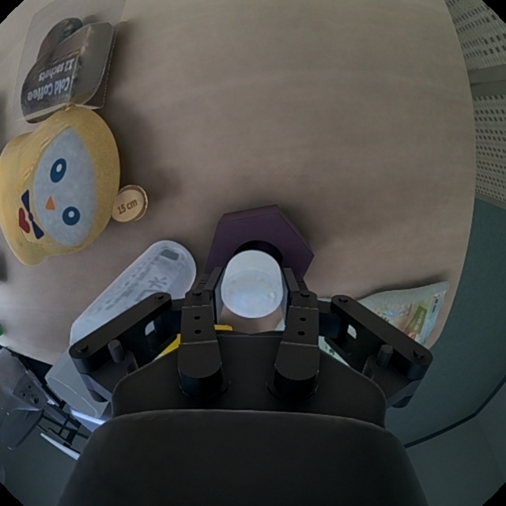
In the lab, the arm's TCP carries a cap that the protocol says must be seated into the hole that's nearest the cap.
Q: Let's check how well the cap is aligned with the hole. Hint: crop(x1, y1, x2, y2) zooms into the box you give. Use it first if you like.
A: crop(190, 220, 310, 340)
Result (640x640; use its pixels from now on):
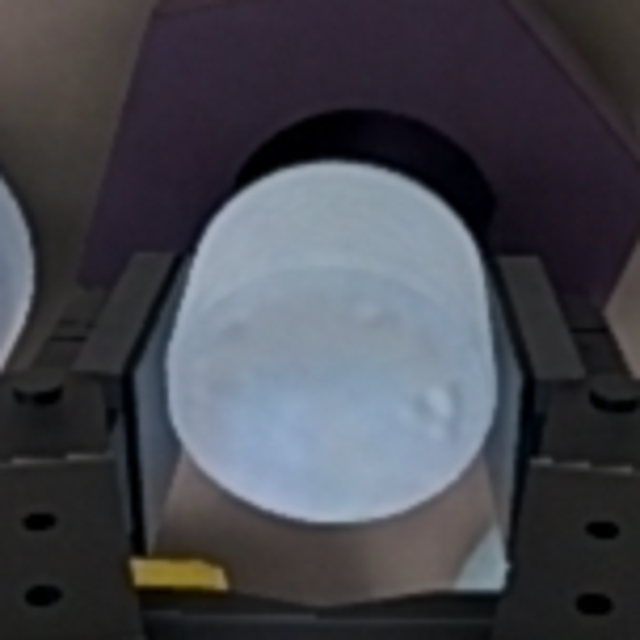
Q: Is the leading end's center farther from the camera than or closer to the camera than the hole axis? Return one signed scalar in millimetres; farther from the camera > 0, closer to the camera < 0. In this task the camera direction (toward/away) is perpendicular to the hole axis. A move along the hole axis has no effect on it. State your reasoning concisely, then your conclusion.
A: Leading end at [338, 290], hole at [361, 240]
Gap along the axis ≈ 12.1 mm
Pushed straight in, it lands at [342, 247]
Its miss has a component of 7.8 px farther from the camera
Scale that way ≈ 6.49 px/mm
Offset = 7.8 / 6.49 = 1.2 mm
Final answer: 1.2
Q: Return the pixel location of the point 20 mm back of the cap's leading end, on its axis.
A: [330, 379]
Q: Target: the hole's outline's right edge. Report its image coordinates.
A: [502, 252]
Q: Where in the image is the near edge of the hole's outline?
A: [372, 108]
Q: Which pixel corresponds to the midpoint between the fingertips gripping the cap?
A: [333, 345]
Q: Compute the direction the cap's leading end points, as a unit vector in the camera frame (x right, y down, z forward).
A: [0.05, -0.43, 0.90]
